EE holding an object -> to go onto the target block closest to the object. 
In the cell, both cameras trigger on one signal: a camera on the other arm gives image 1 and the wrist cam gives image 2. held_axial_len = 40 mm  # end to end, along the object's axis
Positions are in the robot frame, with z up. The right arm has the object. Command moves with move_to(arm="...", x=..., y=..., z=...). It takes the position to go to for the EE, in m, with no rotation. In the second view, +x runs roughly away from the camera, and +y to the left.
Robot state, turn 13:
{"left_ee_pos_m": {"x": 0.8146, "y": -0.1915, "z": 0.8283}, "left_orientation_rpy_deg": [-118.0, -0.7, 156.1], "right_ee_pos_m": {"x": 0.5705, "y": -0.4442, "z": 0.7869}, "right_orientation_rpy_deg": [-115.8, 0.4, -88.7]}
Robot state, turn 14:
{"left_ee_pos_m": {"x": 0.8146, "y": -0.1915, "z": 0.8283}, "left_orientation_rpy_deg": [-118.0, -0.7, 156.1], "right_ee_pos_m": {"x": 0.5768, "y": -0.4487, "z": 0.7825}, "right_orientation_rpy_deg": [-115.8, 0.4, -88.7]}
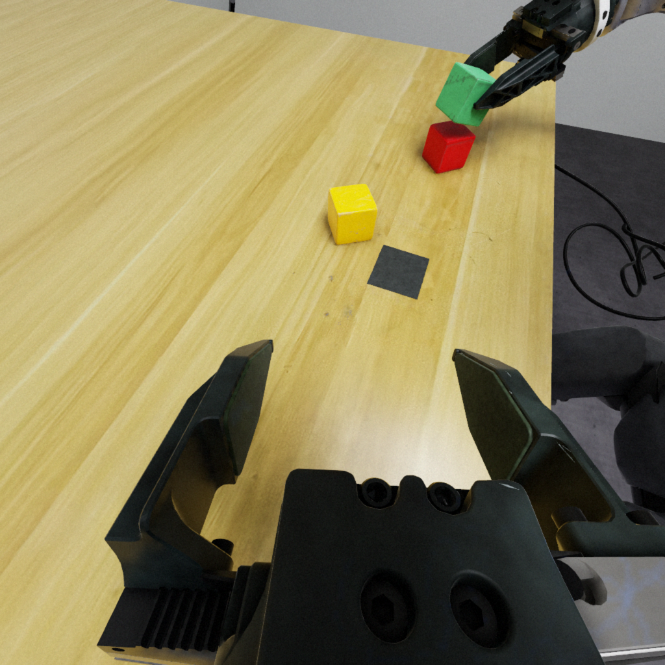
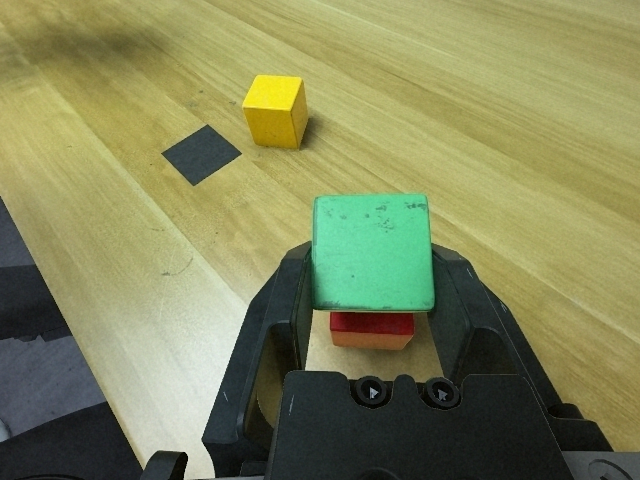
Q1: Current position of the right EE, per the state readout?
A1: {"x": 0.5768, "y": -0.4487, "z": 0.7825}
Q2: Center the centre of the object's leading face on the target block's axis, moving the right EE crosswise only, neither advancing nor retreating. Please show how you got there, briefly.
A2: Now at {"x": 0.5768, "y": -0.4487, "z": 0.7825}
Move by {"x": -0.0053, "y": -0.0038, "z": 0.0000}
x: 0.5768 - 0.0053 = 0.5715
y: -0.4487 - 0.0038 = -0.4525
z: 0.7825 + 0.0000 = 0.7825
Answer: move_to(arm="right", x=0.5715, y=-0.4525, z=0.7825)
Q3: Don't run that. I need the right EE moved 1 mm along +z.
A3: move_to(arm="right", x=0.5768, y=-0.4487, z=0.7835)
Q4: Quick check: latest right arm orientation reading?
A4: [-115.8, 0.4, -88.7]
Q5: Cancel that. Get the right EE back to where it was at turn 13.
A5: move_to(arm="right", x=0.5705, y=-0.4442, z=0.7869)
